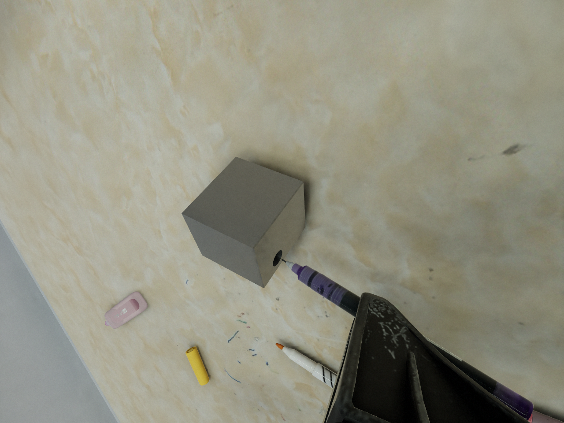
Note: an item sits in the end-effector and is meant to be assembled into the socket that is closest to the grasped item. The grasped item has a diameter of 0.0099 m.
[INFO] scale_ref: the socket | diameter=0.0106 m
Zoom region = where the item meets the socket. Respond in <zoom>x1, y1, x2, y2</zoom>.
<zoom>230, 210, 330, 310</zoom>
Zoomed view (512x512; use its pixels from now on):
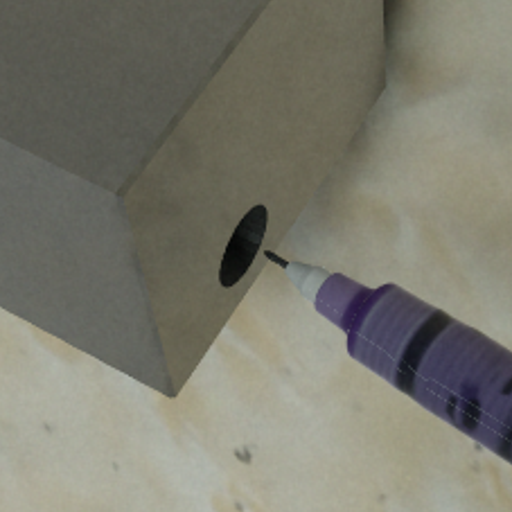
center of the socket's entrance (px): (243, 246)
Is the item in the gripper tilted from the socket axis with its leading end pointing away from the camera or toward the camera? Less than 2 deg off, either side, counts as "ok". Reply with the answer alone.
away
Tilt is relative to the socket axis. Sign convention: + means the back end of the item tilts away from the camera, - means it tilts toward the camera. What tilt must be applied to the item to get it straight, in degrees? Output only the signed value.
+6
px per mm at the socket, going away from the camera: 2.9
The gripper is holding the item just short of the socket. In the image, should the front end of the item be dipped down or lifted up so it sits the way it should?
down
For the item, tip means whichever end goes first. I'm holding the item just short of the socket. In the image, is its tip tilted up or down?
Up
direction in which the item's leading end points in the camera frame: [-0.77, -0.41, 0.49]
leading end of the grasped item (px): (264, 251)
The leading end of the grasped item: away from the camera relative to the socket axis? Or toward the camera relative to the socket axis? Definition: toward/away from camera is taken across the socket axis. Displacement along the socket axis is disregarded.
toward
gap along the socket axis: 5.5 mm
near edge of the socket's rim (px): (229, 239)
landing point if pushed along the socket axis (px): (222, 231)
